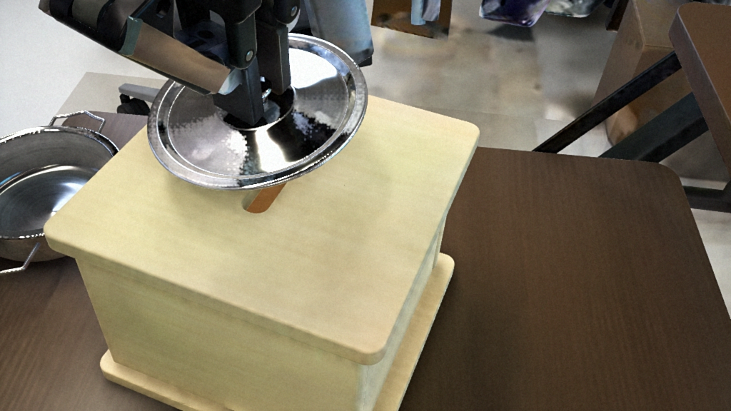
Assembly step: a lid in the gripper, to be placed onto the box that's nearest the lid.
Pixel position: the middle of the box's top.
(282, 172)
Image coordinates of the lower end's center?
(257, 107)
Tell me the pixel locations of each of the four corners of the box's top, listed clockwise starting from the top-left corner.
(33, 230), (219, 51), (484, 125), (380, 359)
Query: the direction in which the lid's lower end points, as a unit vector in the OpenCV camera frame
[0.11, 0.62, 0.78]
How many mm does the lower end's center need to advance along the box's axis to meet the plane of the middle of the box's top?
28.1 mm
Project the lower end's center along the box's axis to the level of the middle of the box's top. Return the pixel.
(261, 155)
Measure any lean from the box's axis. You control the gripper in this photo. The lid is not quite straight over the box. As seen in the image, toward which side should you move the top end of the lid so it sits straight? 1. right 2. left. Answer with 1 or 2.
1
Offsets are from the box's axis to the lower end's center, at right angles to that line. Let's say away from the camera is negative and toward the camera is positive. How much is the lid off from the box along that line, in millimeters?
-12.2 mm
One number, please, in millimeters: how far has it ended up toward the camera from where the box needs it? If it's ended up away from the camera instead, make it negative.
-12.2 mm
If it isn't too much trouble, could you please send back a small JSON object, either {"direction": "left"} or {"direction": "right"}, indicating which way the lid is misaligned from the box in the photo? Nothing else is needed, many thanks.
{"direction": "left"}
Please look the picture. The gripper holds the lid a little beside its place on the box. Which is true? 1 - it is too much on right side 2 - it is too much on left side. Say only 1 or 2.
2
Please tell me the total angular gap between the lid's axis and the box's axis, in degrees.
11°
